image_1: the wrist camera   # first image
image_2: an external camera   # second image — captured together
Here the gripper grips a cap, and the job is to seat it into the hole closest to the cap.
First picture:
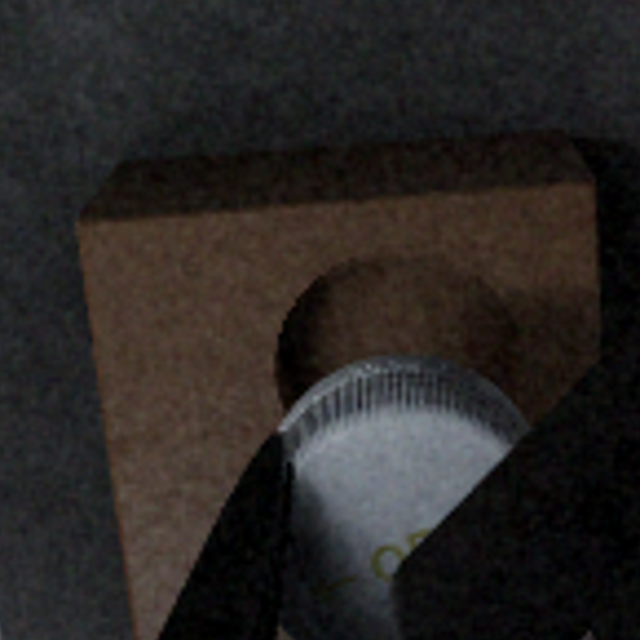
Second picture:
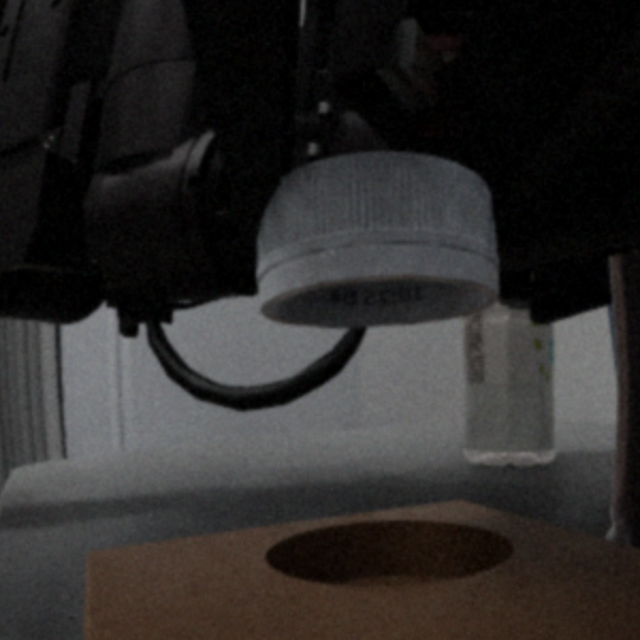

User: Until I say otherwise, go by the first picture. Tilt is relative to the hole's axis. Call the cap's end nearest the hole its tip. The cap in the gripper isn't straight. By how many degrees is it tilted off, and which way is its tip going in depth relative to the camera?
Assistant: 4.2°, tip away from the camera
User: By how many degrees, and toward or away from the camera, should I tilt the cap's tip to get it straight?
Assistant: 4.2 degrees, toward the camera.
